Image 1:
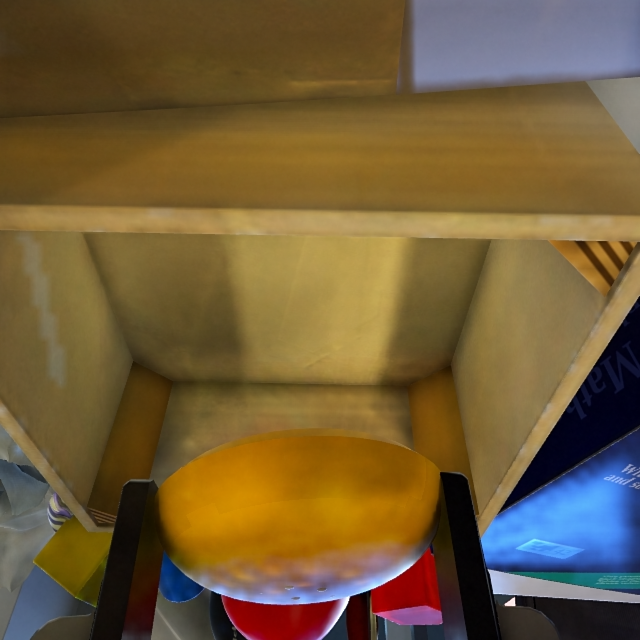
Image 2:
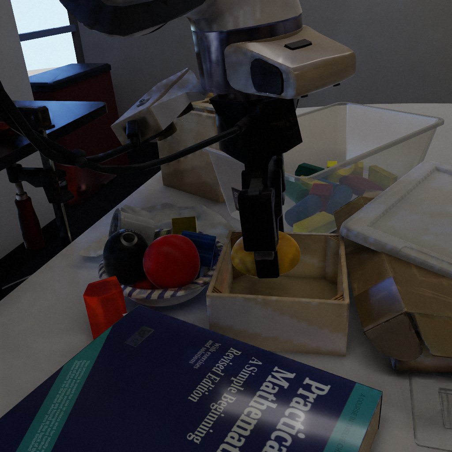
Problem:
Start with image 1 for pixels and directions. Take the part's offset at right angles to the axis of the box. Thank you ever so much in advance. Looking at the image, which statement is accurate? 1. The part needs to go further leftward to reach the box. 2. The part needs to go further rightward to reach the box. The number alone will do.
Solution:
1

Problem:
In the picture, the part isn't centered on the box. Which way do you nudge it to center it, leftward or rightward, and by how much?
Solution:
Leftward, 7.3 mm

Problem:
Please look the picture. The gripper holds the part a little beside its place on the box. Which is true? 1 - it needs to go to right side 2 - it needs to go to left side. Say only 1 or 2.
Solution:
2

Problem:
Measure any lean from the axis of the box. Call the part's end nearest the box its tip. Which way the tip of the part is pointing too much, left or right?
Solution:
It points too much to the left.

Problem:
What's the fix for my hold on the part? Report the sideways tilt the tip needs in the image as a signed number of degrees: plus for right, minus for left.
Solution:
5°

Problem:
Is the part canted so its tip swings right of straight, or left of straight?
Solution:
Left

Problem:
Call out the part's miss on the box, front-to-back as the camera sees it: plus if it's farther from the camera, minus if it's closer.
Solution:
+14.4 mm
